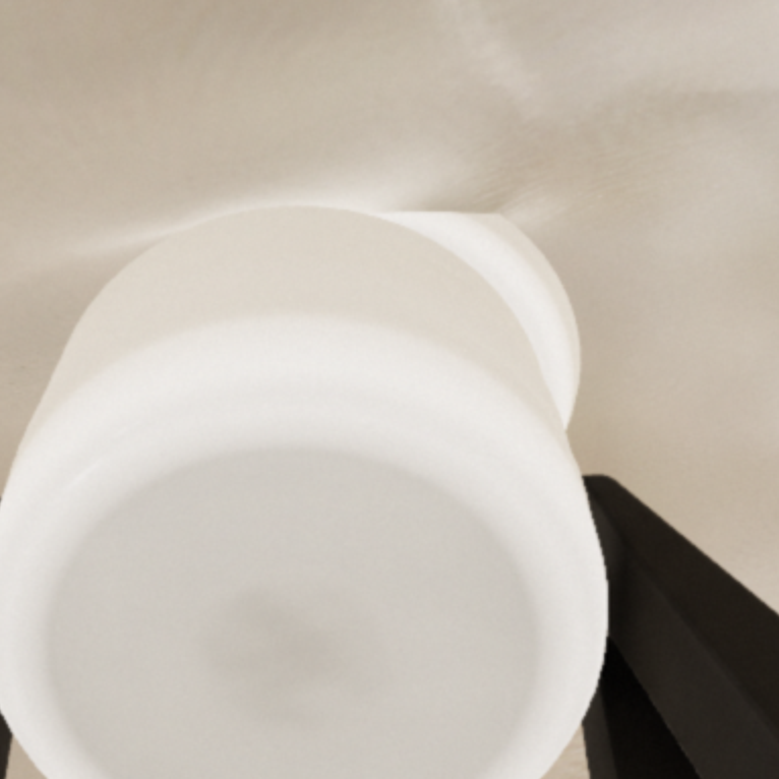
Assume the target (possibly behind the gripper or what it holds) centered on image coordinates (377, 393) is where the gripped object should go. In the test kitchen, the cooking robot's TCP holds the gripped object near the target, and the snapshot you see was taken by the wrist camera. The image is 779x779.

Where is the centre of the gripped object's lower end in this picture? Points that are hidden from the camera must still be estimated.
x=300, y=440

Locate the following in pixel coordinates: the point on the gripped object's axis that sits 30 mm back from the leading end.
x=294, y=624

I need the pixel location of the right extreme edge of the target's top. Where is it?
x=556, y=413

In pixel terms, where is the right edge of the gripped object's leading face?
x=549, y=433

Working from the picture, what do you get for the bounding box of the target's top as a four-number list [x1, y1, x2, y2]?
[214, 222, 556, 551]

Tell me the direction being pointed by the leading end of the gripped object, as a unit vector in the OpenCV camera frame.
[0.00, -0.37, 0.93]

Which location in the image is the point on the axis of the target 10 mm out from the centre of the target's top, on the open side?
x=359, y=421

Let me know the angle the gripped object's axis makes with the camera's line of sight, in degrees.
31°

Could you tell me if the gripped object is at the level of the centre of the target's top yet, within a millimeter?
no

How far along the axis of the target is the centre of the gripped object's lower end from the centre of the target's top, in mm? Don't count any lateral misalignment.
40 mm

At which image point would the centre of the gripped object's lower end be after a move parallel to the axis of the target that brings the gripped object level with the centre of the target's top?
x=386, y=323

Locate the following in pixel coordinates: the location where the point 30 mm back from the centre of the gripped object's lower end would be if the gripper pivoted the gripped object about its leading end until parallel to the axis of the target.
x=192, y=586

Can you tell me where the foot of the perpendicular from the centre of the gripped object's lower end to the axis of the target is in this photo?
x=290, y=527

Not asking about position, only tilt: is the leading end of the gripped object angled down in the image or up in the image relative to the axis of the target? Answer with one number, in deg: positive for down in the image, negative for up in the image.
-6

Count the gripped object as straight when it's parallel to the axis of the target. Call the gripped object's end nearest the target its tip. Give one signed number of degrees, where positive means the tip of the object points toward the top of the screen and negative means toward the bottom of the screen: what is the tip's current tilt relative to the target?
6

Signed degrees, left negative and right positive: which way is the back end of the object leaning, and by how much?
+16°

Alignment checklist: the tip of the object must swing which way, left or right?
right

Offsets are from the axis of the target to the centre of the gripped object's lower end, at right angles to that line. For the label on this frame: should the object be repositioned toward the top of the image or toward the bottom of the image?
Bottom

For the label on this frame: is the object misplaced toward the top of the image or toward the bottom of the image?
Top
